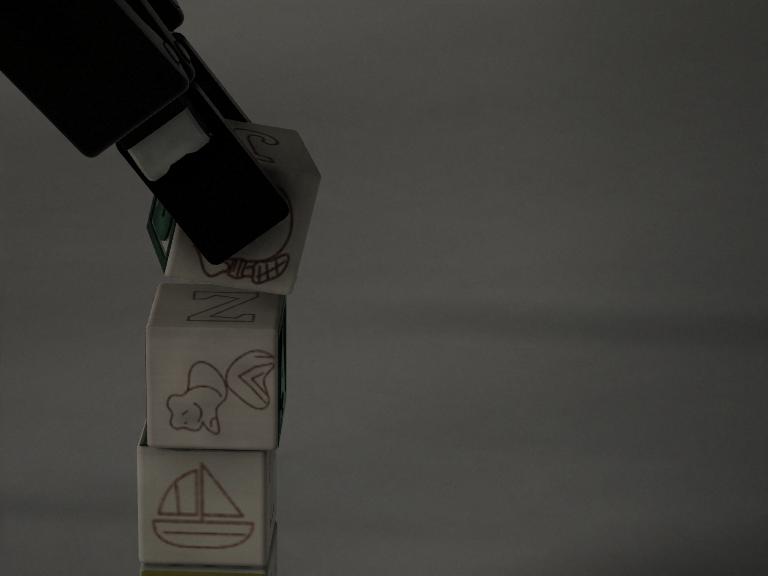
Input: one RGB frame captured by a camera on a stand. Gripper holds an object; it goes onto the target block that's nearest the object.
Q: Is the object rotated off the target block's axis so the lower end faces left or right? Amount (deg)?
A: left, 13°
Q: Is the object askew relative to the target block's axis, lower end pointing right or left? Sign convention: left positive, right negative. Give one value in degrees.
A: 13
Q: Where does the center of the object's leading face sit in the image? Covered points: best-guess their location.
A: (217, 263)
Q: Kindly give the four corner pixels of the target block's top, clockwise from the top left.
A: (157, 280), (287, 283), (278, 330), (143, 327)
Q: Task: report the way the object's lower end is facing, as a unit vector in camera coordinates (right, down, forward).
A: [-0.24, 0.91, 0.33]
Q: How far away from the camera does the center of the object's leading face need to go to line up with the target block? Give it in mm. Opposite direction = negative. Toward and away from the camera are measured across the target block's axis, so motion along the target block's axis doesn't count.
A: 0
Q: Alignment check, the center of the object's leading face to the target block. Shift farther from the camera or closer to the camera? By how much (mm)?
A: 0 mm
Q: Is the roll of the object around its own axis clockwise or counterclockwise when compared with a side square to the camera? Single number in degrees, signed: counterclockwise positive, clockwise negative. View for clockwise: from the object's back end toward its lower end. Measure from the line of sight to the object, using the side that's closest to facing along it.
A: 14
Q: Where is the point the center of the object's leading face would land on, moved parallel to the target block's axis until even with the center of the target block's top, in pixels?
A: (218, 305)
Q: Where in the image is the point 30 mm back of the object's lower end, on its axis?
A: (246, 141)
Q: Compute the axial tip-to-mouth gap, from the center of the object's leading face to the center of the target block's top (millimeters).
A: 10 mm
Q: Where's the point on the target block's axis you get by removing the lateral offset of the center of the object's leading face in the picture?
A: (216, 262)
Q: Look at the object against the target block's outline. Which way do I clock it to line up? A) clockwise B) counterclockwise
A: A
